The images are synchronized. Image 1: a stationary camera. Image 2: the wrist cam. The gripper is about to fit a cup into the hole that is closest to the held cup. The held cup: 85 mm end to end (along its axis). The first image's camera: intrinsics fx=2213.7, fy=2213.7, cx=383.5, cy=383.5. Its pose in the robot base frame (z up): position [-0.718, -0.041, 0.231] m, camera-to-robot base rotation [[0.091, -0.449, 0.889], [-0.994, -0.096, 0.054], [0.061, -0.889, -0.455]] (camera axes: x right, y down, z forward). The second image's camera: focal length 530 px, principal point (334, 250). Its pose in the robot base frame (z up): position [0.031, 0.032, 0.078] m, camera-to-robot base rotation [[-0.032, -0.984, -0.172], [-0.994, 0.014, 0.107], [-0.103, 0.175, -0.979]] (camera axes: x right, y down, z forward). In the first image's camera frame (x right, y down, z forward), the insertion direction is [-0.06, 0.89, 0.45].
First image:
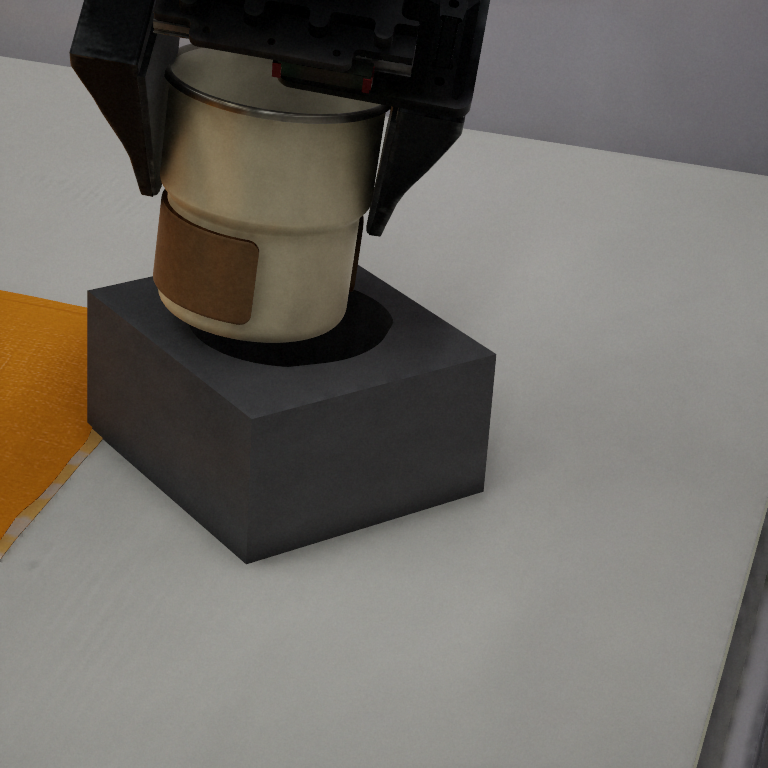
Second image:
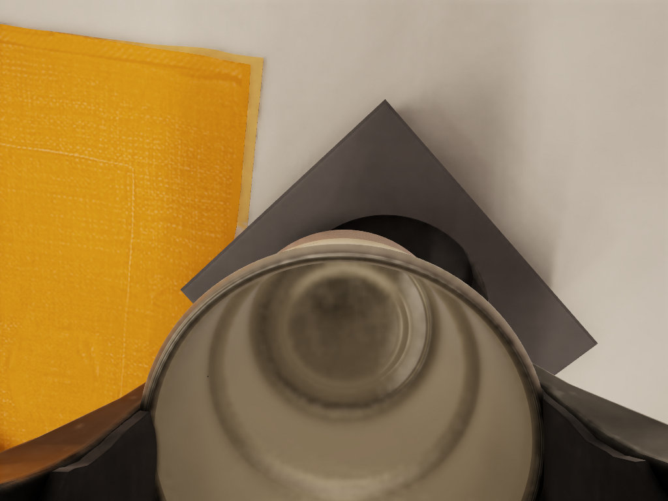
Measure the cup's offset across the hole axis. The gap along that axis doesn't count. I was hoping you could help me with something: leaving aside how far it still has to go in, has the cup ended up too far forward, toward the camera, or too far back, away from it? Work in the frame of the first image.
forward
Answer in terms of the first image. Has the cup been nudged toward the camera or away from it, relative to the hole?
Toward it
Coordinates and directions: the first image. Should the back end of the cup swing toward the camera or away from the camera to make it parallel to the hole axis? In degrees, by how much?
toward, 2°
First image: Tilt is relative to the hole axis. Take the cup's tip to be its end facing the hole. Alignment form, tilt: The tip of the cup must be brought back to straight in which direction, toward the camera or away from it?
The tip must be brought back 2° away from the camera.
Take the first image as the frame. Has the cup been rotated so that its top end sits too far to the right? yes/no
yes
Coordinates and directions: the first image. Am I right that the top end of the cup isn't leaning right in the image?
No
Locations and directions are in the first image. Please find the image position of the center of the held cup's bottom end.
(250, 307)
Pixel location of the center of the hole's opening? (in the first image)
(291, 320)
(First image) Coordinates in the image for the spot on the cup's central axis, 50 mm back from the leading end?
(268, 172)
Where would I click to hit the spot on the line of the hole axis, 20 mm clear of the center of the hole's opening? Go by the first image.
(293, 268)
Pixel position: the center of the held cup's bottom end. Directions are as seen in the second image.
(344, 327)
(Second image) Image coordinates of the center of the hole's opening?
(384, 316)
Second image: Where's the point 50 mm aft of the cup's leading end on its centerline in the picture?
(343, 382)
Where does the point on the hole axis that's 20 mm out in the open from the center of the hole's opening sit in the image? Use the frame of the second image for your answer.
(384, 335)
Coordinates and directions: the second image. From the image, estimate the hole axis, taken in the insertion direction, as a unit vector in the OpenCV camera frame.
[0.10, -0.17, 0.98]
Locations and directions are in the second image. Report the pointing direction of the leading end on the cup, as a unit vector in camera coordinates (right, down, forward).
[0.02, -0.14, 0.99]
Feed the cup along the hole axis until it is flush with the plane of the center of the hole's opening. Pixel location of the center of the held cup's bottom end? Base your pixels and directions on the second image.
(345, 322)
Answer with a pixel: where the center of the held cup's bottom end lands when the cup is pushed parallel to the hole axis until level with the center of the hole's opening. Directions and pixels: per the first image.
(250, 319)
